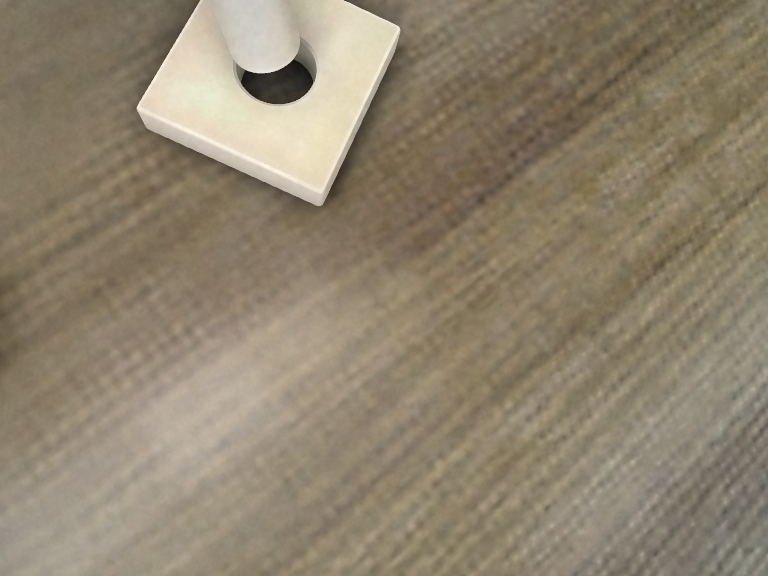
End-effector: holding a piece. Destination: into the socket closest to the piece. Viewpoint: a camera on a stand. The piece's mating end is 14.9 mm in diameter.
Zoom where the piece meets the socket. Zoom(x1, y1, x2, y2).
zoom(180, 0, 340, 160)
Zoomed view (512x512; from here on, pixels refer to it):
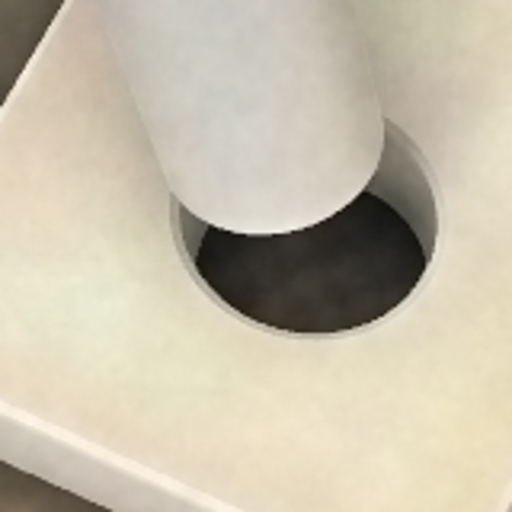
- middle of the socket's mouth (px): (309, 214)
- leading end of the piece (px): (274, 145)
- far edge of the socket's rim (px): (301, 101)
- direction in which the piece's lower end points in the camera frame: [0.05, 0.34, 0.94]
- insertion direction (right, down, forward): [-0.14, 0.20, 0.97]
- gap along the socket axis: 4.9 mm
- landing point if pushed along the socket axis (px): (277, 188)
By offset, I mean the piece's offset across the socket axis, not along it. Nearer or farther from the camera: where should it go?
nearer
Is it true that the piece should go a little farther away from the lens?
No
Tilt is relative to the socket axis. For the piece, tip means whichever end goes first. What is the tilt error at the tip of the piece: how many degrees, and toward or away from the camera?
10° toward the camera
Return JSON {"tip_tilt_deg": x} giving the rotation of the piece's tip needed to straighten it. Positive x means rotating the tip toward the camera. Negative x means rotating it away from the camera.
{"tip_tilt_deg": -10}
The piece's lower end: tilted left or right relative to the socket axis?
right
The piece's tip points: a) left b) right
b
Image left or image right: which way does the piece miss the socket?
Image left
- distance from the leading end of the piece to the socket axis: 2.9 mm
